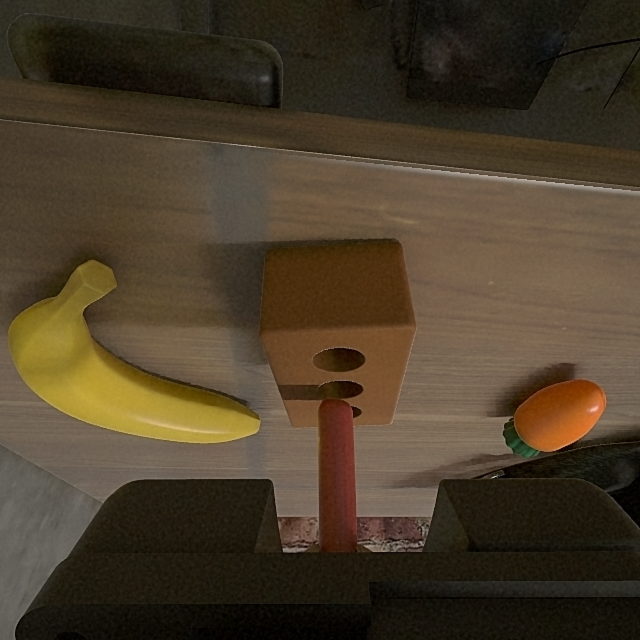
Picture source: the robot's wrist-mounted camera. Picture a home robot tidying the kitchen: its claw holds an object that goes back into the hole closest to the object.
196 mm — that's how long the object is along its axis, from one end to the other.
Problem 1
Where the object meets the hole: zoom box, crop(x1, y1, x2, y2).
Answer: crop(240, 330, 460, 550)
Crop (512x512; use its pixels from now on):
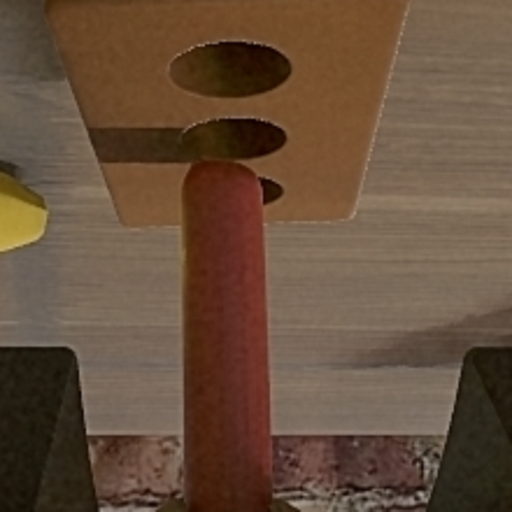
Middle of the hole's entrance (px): (232, 140)
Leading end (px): (220, 166)
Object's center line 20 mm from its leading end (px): (214, 271)
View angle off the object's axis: 64°
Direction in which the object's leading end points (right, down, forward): [0.08, -0.79, 0.61]
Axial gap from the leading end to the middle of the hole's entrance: 4 mm
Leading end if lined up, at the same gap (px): (233, 161)
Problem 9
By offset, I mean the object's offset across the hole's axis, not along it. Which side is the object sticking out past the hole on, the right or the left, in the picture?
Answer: left
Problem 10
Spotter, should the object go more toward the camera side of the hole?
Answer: Yes
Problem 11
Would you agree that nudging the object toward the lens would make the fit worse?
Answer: No
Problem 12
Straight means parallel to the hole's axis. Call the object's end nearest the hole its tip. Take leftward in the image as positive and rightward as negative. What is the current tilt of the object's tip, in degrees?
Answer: -5°
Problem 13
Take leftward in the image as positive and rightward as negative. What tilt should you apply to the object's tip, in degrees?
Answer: 5°
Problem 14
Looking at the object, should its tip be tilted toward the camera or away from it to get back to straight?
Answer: toward
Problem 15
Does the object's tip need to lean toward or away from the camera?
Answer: It needs to lean toward the camera.
